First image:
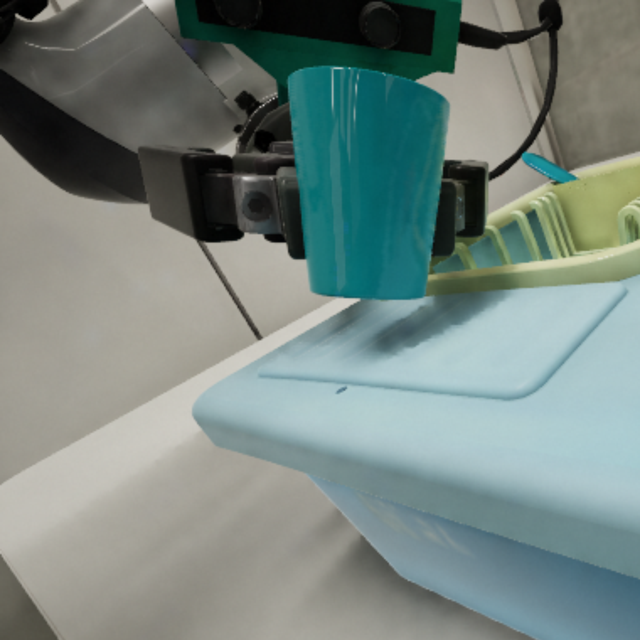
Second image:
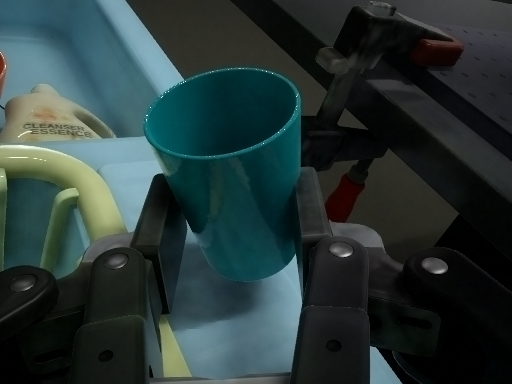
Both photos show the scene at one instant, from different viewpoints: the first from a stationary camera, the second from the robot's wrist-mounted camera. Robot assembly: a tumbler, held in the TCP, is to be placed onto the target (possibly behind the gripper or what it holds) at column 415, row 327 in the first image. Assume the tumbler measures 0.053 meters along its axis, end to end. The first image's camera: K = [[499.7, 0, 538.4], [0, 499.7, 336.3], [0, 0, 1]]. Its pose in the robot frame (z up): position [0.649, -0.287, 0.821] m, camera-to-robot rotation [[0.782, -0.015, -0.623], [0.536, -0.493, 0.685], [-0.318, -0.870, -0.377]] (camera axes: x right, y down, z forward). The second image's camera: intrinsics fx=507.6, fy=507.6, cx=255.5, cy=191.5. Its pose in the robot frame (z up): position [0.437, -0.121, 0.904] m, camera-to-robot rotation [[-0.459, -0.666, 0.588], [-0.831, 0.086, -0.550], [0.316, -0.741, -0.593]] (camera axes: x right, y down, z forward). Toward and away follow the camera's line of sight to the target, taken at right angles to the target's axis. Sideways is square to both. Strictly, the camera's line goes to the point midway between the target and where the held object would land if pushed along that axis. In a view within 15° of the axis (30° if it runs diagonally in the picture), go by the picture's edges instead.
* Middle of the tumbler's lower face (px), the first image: [369, 295]
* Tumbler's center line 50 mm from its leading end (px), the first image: [372, 108]
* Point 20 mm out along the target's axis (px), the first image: [386, 266]
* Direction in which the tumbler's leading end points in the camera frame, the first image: [-0.07, 0.99, 0.14]
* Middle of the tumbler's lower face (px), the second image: [251, 244]
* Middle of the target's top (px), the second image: [216, 270]
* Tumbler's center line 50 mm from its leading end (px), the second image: [223, 117]
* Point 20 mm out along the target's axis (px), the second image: [233, 228]
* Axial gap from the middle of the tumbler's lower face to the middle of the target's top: 14.6 mm
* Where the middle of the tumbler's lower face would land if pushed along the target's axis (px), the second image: [238, 273]
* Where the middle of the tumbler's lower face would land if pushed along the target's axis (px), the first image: [391, 340]
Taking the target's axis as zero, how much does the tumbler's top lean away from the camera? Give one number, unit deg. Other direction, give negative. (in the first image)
6
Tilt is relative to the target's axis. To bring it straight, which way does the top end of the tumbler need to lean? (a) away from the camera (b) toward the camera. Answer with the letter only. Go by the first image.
b
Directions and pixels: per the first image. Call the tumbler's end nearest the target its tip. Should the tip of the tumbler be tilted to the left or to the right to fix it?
The tip should be tilted to the right.
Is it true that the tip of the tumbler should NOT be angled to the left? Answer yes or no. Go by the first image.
yes
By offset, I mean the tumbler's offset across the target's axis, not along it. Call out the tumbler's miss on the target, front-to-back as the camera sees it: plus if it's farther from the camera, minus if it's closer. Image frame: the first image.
-1.3 mm
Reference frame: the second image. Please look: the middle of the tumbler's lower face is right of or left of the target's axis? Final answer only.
Right
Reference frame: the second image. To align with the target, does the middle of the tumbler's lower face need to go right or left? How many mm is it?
Left, 7.4 mm
